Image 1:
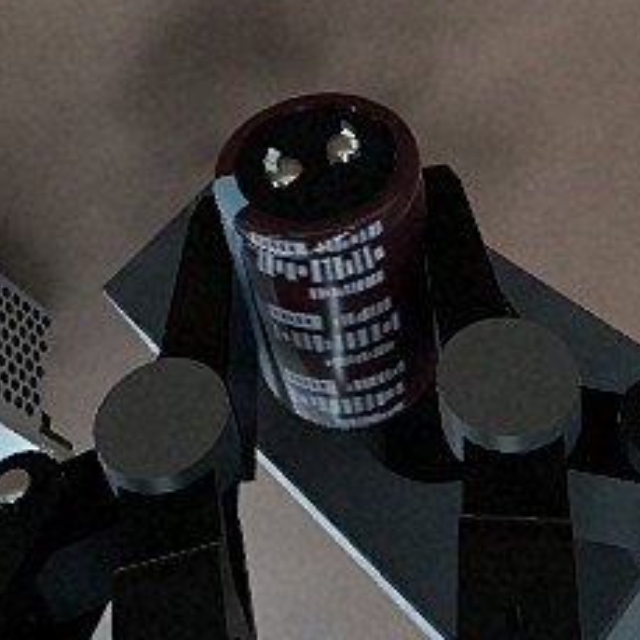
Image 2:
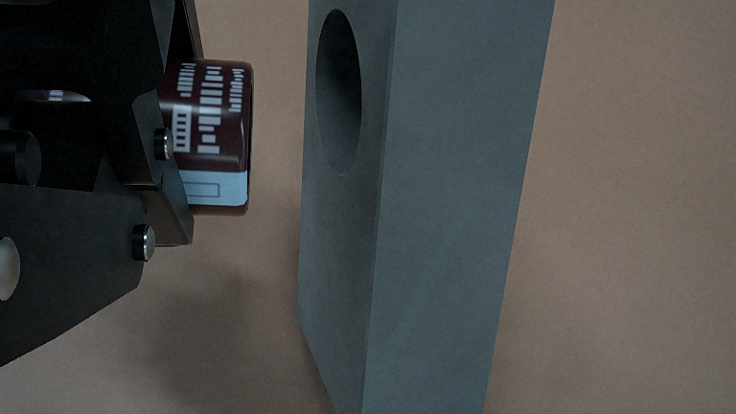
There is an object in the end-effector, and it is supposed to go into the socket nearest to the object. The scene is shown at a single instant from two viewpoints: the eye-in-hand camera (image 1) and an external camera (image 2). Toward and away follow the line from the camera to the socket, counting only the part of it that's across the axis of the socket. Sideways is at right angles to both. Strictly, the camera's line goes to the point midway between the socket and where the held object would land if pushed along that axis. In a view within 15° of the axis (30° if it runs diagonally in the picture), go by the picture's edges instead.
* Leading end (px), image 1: (351, 348)
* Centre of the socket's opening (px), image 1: (440, 382)
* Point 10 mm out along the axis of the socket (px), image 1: (427, 356)
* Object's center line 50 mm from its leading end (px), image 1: (311, 139)
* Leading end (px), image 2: (250, 140)
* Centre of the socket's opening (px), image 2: (336, 93)
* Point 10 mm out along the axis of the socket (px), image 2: (292, 94)
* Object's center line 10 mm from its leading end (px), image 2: (201, 137)
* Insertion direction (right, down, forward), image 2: [0.95, -0.07, 0.31]
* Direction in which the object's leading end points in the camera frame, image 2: [0.99, 0.04, 0.13]
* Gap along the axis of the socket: 21 mm
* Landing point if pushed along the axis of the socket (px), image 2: (346, 136)
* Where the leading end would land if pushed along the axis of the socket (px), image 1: (382, 401)

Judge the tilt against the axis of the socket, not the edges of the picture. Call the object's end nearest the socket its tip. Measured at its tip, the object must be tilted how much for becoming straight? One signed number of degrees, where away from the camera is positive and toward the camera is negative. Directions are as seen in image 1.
+3°

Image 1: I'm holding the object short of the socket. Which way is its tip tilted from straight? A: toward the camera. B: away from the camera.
A

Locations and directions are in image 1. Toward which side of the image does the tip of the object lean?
Left
